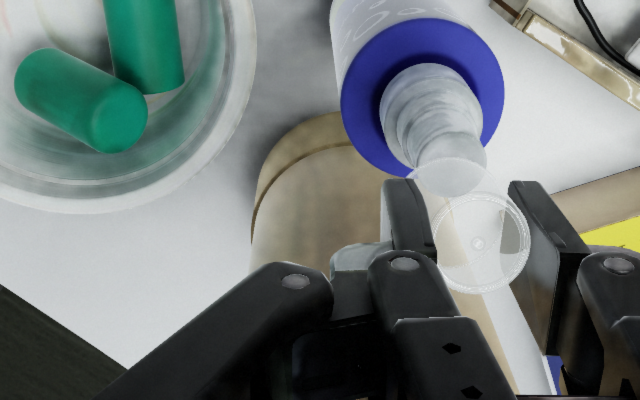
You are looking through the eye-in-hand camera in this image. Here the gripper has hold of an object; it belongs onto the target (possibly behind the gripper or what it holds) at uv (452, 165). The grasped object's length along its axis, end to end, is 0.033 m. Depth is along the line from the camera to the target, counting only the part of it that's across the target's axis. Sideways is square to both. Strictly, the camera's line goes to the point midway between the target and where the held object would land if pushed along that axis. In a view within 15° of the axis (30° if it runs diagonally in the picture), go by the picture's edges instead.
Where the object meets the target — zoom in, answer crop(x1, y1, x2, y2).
crop(340, 110, 610, 380)
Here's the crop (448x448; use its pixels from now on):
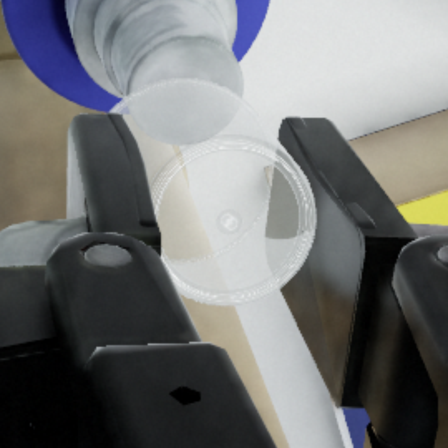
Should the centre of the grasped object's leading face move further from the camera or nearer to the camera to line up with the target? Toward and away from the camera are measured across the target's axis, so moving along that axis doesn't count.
Nearer
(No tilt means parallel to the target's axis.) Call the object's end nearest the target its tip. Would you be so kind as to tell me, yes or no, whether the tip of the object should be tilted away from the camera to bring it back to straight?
No
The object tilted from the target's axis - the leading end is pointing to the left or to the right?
Left
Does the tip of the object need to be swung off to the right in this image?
Yes.
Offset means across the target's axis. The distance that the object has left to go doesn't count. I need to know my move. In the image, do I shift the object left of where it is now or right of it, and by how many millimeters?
Right of it, 5.1 mm
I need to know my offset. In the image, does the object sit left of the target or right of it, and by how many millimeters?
Left of it, 5.1 mm
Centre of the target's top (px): (185, 92)
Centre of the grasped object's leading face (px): (180, 172)
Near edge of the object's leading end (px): (141, 86)
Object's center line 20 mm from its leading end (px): (208, 200)
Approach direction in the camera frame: [-0.01, -0.41, 0.91]
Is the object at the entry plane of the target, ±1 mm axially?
No
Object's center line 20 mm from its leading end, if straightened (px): (206, 238)
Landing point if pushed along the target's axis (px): (172, 149)
